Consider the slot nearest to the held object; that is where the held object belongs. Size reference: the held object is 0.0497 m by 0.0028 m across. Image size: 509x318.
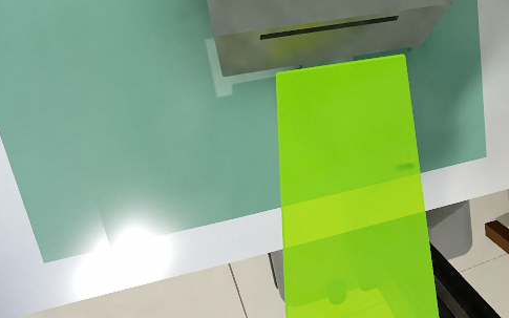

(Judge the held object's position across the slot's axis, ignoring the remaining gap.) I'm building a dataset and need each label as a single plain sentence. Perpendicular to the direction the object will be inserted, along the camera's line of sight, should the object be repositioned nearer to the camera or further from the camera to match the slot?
It should be repositioned nearer to the camera.

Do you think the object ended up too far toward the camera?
No

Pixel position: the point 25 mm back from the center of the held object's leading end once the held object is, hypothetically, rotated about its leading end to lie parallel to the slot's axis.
[356, 126]

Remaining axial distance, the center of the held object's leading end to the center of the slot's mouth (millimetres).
8 mm

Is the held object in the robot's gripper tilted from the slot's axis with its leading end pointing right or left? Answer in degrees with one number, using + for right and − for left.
10

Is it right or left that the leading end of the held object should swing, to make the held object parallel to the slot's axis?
left

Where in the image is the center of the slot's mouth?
[331, 27]

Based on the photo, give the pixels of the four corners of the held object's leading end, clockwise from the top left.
[276, 72], [403, 53], [404, 56], [278, 74]

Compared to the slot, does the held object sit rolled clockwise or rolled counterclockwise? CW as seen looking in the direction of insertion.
counterclockwise

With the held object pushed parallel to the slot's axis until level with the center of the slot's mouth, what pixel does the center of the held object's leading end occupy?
[334, 46]

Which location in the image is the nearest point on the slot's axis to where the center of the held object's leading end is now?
[337, 47]

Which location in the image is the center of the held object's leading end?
[339, 64]

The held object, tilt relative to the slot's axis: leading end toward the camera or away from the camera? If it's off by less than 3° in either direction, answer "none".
none

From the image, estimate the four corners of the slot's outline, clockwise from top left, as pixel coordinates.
[259, 34], [399, 15], [396, 20], [260, 40]

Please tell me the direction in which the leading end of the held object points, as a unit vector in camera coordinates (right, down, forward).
[-0.07, -0.96, 0.26]
